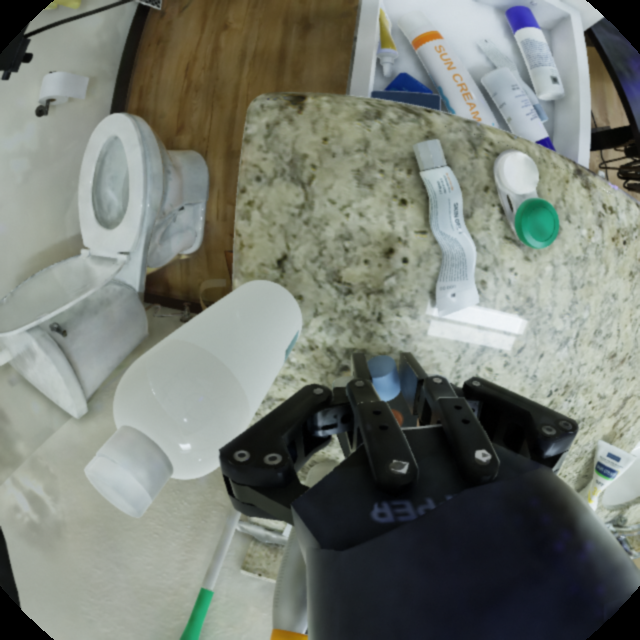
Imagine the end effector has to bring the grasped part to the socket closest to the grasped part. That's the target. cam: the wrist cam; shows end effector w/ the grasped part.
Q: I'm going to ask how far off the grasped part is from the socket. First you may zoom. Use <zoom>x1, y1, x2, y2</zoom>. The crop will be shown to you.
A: <zoom>340, 330, 470, 460</zoom>
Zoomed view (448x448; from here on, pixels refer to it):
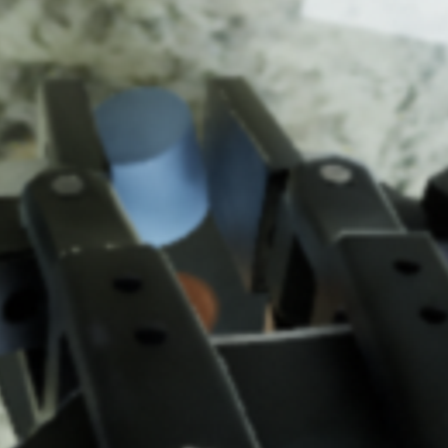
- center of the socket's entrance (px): [153, 316]
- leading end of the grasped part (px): [154, 204]
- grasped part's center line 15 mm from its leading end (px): [138, 144]
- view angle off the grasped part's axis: 45 degrees
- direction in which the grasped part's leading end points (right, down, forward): [0.32, 0.83, 0.46]
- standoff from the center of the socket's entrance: 17.1 mm
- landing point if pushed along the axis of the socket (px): [169, 275]

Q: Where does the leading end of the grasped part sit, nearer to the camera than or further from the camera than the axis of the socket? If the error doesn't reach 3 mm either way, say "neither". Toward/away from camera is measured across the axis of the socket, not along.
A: further

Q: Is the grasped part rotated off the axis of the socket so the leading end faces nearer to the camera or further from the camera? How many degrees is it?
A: further, 9 degrees

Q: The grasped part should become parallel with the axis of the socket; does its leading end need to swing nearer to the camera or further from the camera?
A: nearer

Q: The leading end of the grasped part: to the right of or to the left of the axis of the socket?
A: right

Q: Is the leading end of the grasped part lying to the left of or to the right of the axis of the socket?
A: right
